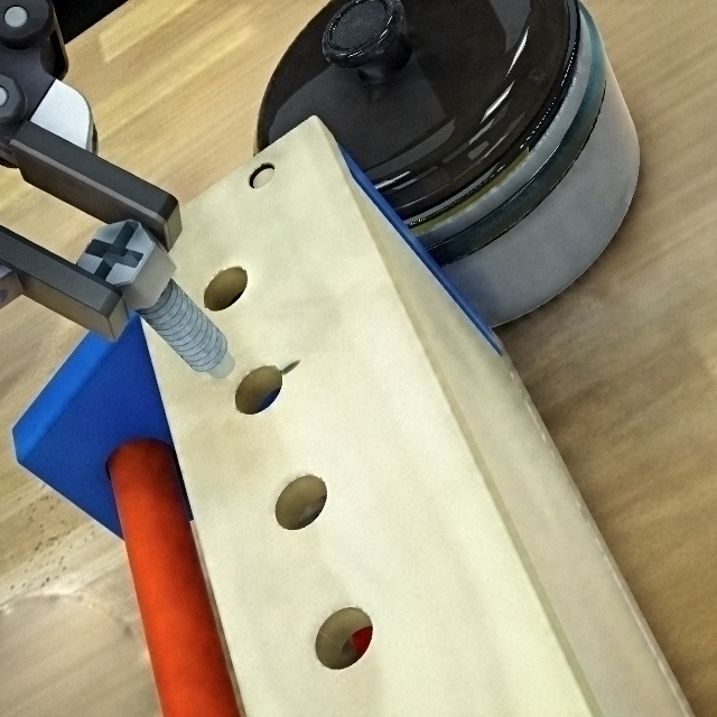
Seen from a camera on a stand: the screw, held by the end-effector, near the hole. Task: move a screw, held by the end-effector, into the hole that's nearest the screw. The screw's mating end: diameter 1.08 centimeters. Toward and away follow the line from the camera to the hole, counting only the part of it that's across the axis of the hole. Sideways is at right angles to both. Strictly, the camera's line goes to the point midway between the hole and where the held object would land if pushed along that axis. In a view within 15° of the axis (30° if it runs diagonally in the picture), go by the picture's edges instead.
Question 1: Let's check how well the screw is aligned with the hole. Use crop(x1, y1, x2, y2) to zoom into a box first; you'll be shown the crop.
crop(80, 200, 370, 490)
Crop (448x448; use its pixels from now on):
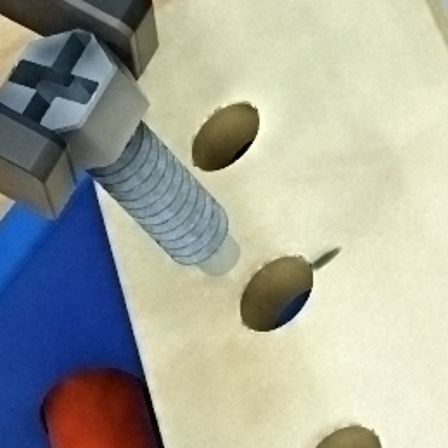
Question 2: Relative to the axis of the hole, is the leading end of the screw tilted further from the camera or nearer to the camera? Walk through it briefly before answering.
If it were straight, the screw would be seen about 50° from end-on
It's seen about 41° from end-on
Its rear end leans 50 - 41 = 9° nearer to the camera, so its leading end points further from the camera
Final answer: Further
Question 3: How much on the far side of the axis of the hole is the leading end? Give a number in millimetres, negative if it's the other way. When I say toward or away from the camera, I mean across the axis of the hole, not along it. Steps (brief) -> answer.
Leading end at x=221, y=257, hole at x=275, y=292
Gap along the axis ≈ 18.5 mm
Pushed straight in, it lands at x=286, y=318
Its miss has a component of 25.3 px nearer to the camera
Scale that way ≈ 4.09 px/mm
Offset = 25.3 / 4.09 = 6.2 mm
Final answer: -6.2
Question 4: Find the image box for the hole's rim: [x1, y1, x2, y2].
[238, 255, 312, 330]
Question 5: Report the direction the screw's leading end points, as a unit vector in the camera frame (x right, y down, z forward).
[0.39, 0.48, 0.79]
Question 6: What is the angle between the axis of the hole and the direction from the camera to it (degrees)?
49 degrees
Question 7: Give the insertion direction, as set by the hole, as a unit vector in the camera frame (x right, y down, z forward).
[0.50, 0.53, 0.68]
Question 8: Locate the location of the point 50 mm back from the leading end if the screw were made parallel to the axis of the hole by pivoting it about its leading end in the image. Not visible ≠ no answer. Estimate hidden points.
x=22, y=72
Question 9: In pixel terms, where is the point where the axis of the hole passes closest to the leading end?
x=211, y=232
